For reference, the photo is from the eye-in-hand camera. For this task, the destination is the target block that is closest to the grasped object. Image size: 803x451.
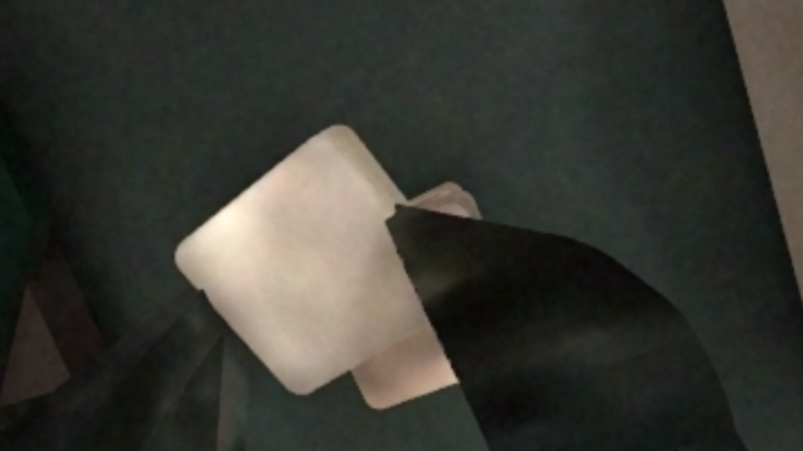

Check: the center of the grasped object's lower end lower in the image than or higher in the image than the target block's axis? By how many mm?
16.2 mm higher

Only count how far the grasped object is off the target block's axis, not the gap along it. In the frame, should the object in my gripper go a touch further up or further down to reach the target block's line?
down

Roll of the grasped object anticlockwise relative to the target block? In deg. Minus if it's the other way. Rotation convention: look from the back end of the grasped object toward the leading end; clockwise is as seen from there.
10

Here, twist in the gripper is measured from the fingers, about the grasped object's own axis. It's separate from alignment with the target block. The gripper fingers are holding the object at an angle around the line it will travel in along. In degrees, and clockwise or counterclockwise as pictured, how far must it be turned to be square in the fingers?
16 degrees, clockwise

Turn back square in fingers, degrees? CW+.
+16°

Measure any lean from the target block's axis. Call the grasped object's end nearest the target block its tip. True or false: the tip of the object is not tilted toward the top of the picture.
False

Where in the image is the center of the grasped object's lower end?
[328, 247]

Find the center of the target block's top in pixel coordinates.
[412, 314]

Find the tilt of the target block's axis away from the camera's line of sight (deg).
21

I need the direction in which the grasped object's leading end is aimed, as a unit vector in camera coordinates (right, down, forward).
[0.16, -0.31, 0.94]

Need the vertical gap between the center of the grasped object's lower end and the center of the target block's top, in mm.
7.2

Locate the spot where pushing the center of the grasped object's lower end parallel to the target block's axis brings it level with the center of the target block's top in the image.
[337, 240]
